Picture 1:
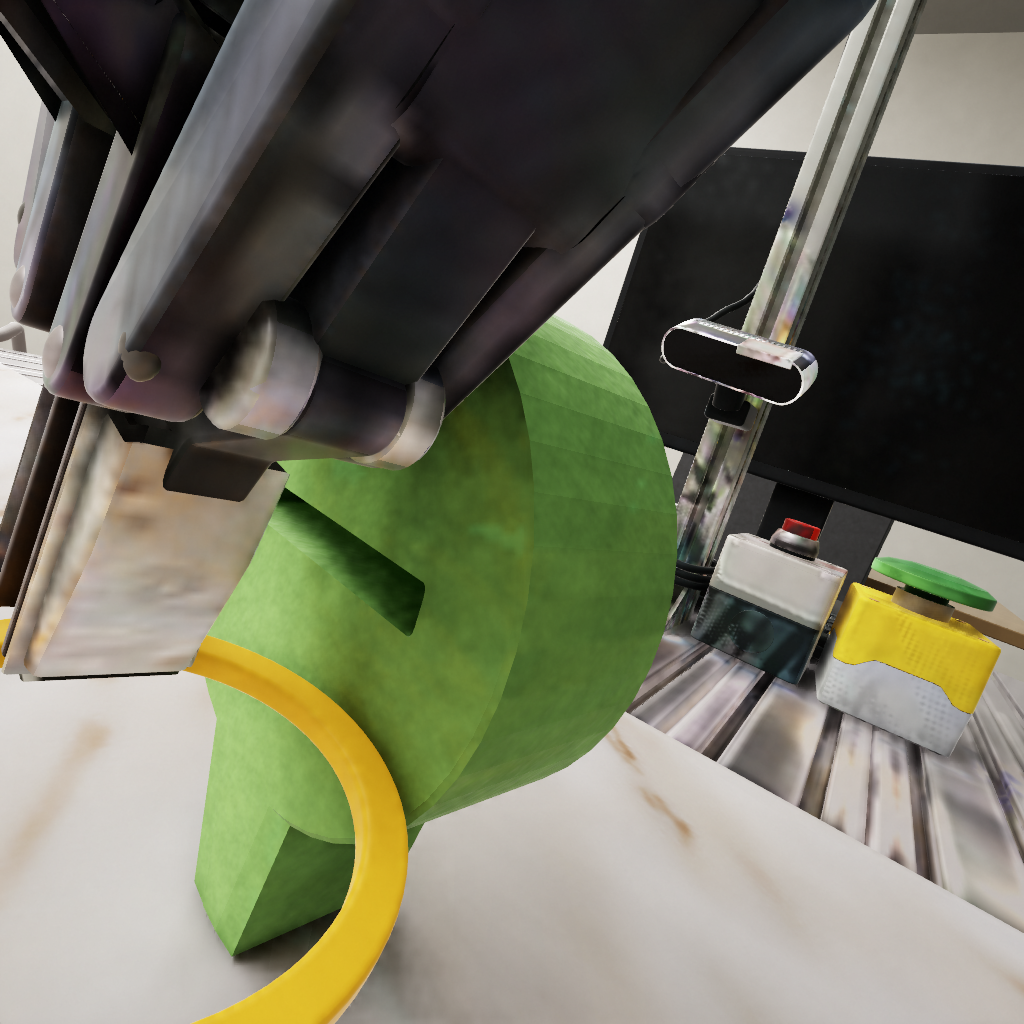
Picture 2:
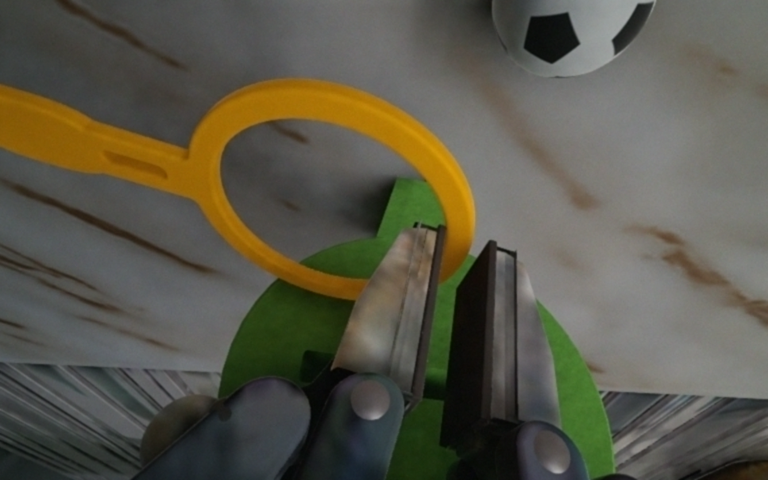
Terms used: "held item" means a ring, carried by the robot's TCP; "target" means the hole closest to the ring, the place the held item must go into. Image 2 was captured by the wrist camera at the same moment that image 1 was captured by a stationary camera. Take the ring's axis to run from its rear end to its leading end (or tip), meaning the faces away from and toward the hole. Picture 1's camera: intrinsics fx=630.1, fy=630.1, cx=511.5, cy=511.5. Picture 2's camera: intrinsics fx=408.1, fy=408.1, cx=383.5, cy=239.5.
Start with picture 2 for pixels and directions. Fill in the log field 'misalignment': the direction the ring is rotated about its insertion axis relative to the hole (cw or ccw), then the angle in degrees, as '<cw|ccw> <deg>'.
cw 8
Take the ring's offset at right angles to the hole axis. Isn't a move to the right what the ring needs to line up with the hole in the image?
Yes
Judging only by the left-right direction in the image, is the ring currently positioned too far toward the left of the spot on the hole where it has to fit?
Yes
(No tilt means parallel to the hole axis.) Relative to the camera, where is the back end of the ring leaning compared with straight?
Toward the camera
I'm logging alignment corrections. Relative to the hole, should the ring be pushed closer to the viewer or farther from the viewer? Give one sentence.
It should be pushed closer to the viewer.
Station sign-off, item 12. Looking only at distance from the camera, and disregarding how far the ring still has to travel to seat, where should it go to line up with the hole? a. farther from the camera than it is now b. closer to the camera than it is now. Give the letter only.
b
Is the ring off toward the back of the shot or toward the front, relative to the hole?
Toward the back
